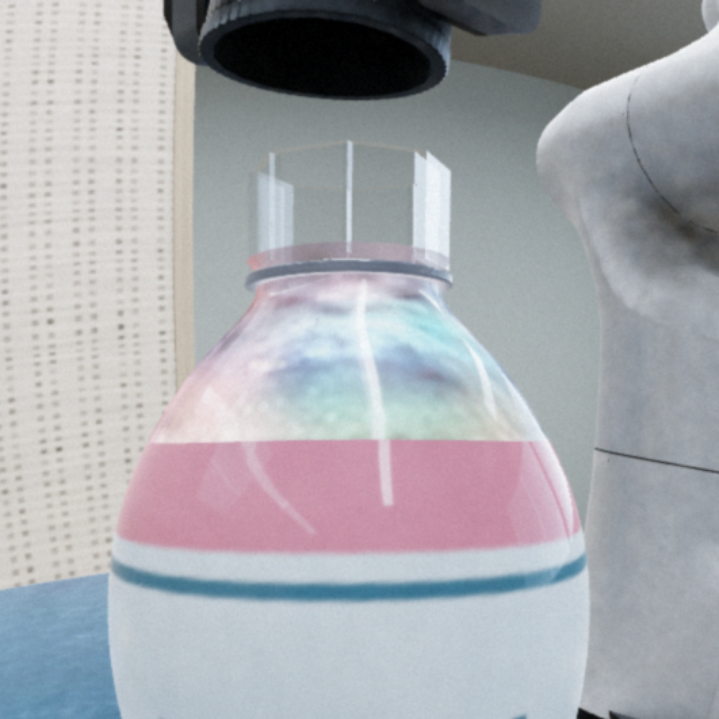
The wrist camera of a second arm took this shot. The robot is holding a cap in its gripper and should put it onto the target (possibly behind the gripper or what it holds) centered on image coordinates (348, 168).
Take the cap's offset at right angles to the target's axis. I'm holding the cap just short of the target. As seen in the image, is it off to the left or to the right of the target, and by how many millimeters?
To the left, 4 mm
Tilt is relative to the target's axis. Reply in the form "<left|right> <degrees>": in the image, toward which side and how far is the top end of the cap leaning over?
right 7
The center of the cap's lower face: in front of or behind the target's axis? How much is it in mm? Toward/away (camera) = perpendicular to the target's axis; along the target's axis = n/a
In front, 4 mm
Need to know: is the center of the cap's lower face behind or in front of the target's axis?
In front
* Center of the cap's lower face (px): (322, 60)
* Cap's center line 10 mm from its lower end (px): (333, 2)
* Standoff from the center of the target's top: 15 mm
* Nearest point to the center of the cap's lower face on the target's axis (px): (350, 72)
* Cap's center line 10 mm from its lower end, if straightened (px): (323, 2)
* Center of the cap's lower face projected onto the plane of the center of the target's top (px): (320, 159)
